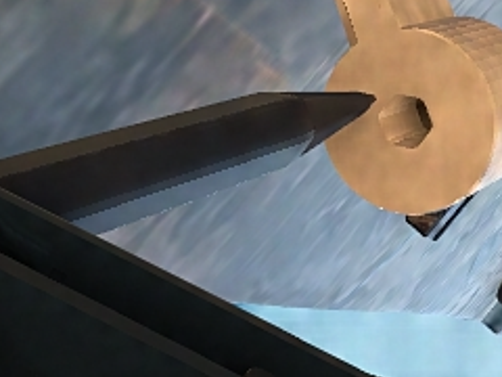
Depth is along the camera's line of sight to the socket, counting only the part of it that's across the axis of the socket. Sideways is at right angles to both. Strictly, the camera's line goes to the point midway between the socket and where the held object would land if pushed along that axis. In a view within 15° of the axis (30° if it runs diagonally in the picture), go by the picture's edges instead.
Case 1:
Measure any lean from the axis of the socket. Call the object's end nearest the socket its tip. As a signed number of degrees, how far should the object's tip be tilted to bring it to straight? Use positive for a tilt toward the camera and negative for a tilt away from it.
-3.8°
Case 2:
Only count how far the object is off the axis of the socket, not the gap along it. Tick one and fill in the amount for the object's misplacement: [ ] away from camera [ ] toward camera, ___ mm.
Away from camera, 1.8 mm
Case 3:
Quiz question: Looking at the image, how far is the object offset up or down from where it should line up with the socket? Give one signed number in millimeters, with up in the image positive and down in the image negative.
+3.4 mm
